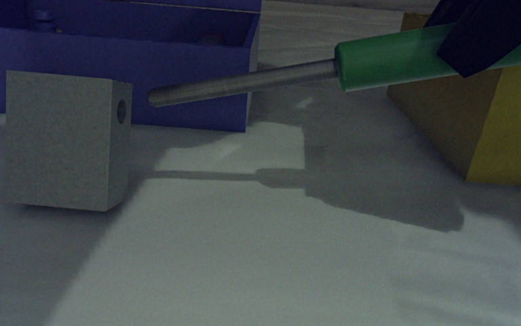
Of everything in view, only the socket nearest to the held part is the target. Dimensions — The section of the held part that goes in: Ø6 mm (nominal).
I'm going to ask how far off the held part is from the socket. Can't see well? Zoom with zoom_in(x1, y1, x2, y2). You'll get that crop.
zoom_in(40, 0, 230, 190)
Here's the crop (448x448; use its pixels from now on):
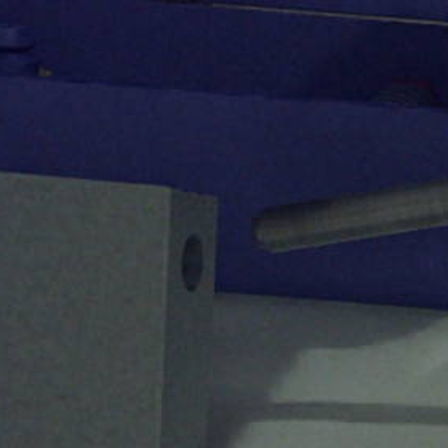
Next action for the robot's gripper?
Swing the held part's tail end 14° down in the image and 4° away from the camera, pivoting on its leading end. Move the held part 5 mm down in the image and 2 mm away from the camera. Then push it straight in.
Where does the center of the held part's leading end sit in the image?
[255, 232]
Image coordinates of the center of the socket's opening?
[192, 263]
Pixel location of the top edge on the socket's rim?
[194, 233]
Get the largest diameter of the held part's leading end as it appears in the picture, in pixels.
40 px
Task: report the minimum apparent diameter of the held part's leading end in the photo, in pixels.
14 px
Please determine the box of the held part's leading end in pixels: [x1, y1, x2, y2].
[247, 212, 264, 252]
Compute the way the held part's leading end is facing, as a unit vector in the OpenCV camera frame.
[-0.98, 0.14, 0.12]
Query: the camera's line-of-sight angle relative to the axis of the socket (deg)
69°
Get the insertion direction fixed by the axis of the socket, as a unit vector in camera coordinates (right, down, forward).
[-1.00, -0.09, 0.02]
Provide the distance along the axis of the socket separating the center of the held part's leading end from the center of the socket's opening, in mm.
9 mm
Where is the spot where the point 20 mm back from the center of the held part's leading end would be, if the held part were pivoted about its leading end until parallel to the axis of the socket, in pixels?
[402, 245]
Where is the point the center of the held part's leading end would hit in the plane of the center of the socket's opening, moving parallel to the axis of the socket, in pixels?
[188, 226]
